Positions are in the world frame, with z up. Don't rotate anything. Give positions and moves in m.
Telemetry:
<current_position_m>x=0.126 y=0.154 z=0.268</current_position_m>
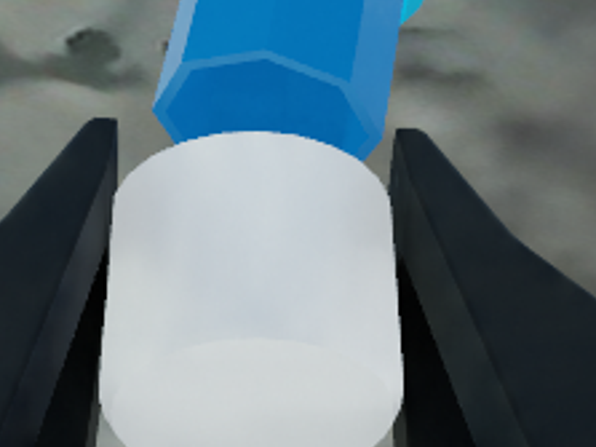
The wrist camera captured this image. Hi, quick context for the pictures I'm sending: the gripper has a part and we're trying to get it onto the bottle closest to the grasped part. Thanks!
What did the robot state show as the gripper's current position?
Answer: x=0.126 y=0.154 z=0.268
